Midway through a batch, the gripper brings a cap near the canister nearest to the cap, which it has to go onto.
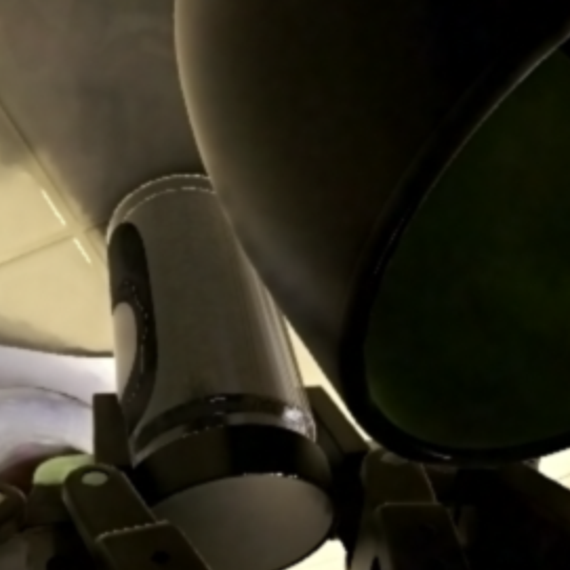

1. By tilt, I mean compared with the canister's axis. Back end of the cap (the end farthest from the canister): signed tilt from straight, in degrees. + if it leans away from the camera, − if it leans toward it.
-7°
